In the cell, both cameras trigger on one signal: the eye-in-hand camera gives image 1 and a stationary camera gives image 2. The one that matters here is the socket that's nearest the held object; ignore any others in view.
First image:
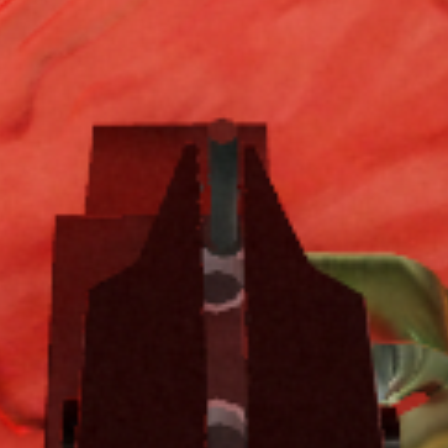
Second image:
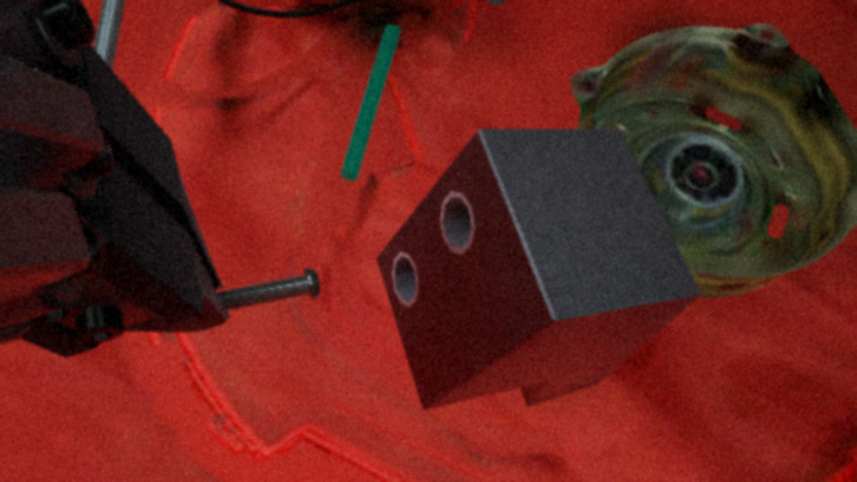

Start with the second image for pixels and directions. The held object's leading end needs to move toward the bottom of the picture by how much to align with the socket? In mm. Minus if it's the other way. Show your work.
Leading end at [319, 281], socket at [404, 279]
Gap along the axis ≈ 19.0 mm
Pushed straight in, it lands at [403, 271]
Its miss has a component of 7.5 px toward the top of the picture
Scale that way ≈ 4.69 px/mm
Offset = 7.5 / 4.69 = 1.6 mm
Final answer: +1.6
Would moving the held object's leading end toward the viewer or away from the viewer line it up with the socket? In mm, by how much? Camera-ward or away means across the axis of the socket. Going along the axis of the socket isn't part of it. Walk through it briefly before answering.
The second image: leading end at [319, 281], socket at [404, 279]
The first image: leading end at [223, 243], socket at [215, 274]
Let g be the gap along the axis, d the offset away from the second image's camera, and s the offset downward in the second image
s ≈ -1.6 mm
In the second image it looks 17.0 mm out along the axis: 0.88 g + 0.47 d = 17.0
In the first image it looks 4.2 mm out along the axis: 0.24 g + 0.87 d + 0.44 s = 4.2
Solving: g = 19.1 mm, d = 0.4 mm
Final answer: 0.4 mm toward
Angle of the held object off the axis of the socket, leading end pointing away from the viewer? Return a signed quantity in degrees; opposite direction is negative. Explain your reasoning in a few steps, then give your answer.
Leading end at [319, 281]
10 mm back along its center line: [269, 292]
If it were straight, that would be at [270, 287]
The difference has a component of 3.7 px away from the viewer
At about 1.56 px/mm, that's 3.7 / 1.56 = 2.4 mm
Its rear end leans asin(2.4 / 10) = 14° that way, so its leading end points toward the viewer
Final answer: -14
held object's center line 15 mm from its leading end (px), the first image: [223, 188]
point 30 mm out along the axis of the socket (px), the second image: [267, 296]
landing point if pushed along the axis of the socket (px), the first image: [225, 275]
